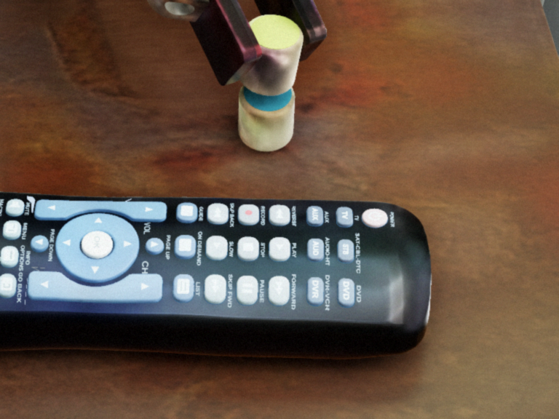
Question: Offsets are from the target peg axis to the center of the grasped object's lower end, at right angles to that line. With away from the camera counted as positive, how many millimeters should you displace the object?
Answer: -1.6 mm
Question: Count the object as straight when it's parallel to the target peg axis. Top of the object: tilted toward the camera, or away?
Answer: Away
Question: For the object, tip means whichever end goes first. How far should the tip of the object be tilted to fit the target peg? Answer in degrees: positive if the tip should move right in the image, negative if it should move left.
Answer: +7.0°
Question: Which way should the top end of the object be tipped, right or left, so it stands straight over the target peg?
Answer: It should be tipped left.
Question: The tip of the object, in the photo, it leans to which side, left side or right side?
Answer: left
